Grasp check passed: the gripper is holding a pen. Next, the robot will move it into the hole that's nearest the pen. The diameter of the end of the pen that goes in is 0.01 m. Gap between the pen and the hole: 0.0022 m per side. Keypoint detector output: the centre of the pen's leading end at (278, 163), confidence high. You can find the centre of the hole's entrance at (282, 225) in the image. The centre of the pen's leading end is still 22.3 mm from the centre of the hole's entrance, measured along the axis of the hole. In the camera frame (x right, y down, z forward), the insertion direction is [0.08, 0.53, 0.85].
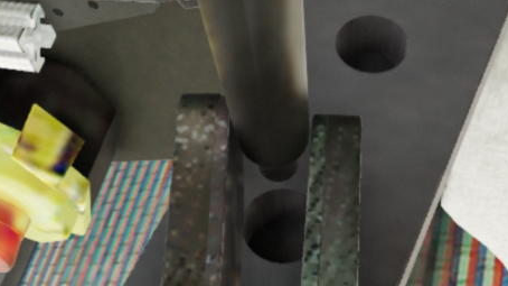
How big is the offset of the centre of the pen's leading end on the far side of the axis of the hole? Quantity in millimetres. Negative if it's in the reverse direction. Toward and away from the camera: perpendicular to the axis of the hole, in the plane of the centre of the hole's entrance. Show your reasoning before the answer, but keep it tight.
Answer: Leading end at (278, 163), hole at (282, 225)
Gap along the axis ≈ 22.3 mm
Pushed straight in, it lands at (282, 225)
Its miss has a component of 0.7 px to the near side
Scale that way ≈ 5.21 px/mm
Offset = 0.7 / 5.21 = 0.1 mm
Answer: -0.1

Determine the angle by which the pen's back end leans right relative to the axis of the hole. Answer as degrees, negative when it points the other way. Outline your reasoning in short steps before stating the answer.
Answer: Leading end at (278, 163)
30 mm back along its center line: (264, 81)
If it were straight, that would be at (270, 41)
The difference has a component of 7.9 px left
At about 8.33 px/mm, that's 7.9 / 8.33 = 0.9 mm
Its back end leans asin(0.9 / 30) = 2° that way, so its leading end points right
Answer: -2

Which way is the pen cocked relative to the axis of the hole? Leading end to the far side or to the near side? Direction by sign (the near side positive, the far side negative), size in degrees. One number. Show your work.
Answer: If it were straight, the pen would be seen about 29° from end-on
It's seen about 19° from end-on
Its back end leans 29 - 19 = 10° to the near side, so its leading end points to the far side
Answer: -10
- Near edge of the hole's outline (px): (285, 263)
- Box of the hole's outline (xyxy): [241, 188, 324, 263]
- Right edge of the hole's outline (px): (324, 222)
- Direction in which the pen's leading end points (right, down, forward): [0.11, 0.36, 0.93]
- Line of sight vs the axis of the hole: 25°
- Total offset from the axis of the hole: 0.1 mm
